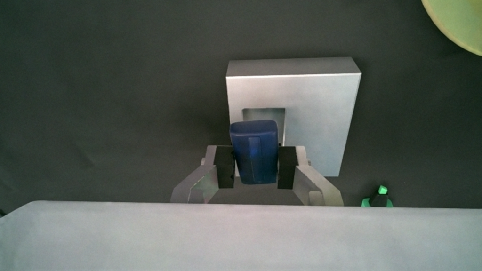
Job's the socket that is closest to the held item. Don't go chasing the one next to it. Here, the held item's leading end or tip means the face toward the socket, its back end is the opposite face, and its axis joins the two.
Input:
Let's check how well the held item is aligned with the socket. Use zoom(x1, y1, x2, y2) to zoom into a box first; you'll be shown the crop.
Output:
zoom(170, 70, 310, 210)
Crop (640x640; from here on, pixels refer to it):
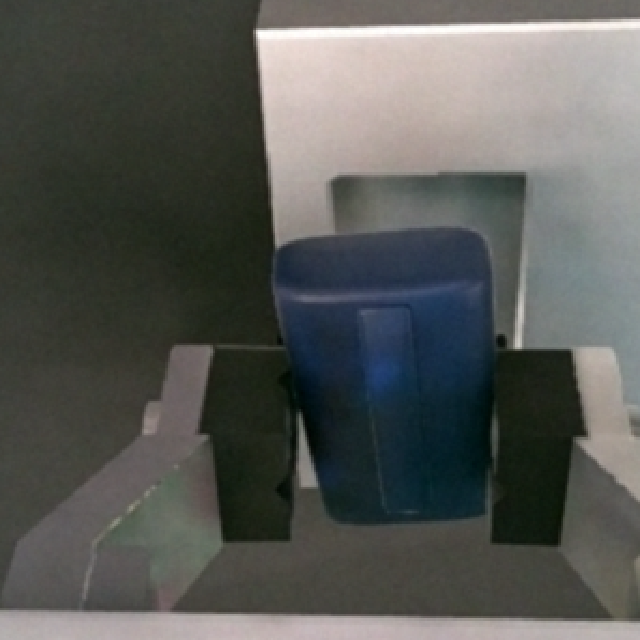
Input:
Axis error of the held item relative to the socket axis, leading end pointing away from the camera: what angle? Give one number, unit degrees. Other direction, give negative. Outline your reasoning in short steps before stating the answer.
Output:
If it were straight, the held item would be seen about 40° from end-on
It's seen about 40° from end-on
Its back end leans 40 - 40 = 0°
Answer: 0
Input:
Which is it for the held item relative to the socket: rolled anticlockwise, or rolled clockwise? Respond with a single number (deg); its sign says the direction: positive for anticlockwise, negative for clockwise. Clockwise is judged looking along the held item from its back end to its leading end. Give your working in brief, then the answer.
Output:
Across its leading end, its midline runs from (303, 355) to (486, 343)
Matched to the socket, that would run from (302, 349) to (486, 348)
So it's rolled about 4° anticlockwise
Answer: 4
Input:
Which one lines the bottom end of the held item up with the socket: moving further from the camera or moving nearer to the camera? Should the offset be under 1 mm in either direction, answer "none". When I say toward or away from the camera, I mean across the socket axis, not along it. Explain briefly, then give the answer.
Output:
Leading end at (393, 349), socket at (429, 297)
Gap along the axis ≈ 16.1 mm
Pushed straight in, it lands at (395, 272)
Its miss has a component of 25.3 px nearer to the camera
Scale that way ≈ 5.88 px/mm
Offset = 25.3 / 5.88 = 4.3 mm
Answer: further
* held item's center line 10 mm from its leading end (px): (392, 403)
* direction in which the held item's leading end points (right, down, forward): [0.05, -0.61, 0.79]
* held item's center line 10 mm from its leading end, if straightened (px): (393, 403)
